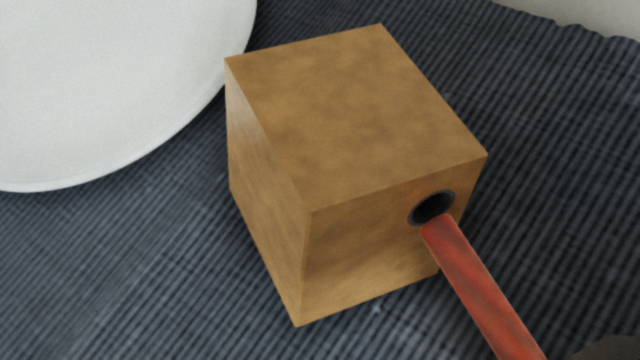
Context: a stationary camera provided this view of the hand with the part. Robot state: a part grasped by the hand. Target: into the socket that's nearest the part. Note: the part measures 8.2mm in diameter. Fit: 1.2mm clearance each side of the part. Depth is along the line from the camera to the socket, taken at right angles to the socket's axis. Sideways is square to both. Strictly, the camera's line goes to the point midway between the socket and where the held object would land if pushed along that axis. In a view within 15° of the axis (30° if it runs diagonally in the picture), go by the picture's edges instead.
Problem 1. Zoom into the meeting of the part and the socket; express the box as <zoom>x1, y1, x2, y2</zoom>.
<zoom>360, 190, 520, 350</zoom>
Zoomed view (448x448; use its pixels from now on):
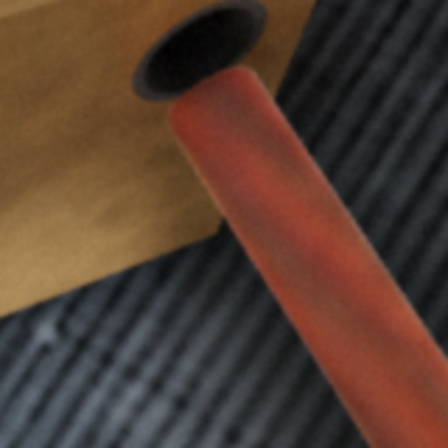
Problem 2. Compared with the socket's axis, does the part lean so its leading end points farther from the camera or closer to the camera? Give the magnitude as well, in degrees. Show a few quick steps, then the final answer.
Leading end at [207, 94]
20 mm back along its center line: [346, 306]
If it were straight, that would be at [347, 296]
The difference has a component of 10.0 px farther from the camera
At about 4.1 px/mm, that's 10.0 / 4.1 = 2.4 mm
Its tail end leans asin(2.4 / 20) = 7° that way, so its leading end points closer to the camera
Final answer: 7 deg closer
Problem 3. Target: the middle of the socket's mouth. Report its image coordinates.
[200, 51]
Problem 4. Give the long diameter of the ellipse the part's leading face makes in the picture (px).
102
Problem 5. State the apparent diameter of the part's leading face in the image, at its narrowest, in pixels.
31
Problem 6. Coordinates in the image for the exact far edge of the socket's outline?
[216, 74]
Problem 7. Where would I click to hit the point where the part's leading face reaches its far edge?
[216, 107]
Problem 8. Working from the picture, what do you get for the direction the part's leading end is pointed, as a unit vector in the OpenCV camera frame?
[-0.44, -0.78, 0.45]
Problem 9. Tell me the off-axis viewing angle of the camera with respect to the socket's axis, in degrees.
64
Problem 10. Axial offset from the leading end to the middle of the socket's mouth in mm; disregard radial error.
3.6 mm
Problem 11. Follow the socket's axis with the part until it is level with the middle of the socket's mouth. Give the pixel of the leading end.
[184, 61]
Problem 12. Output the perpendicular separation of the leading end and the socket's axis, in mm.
1.5
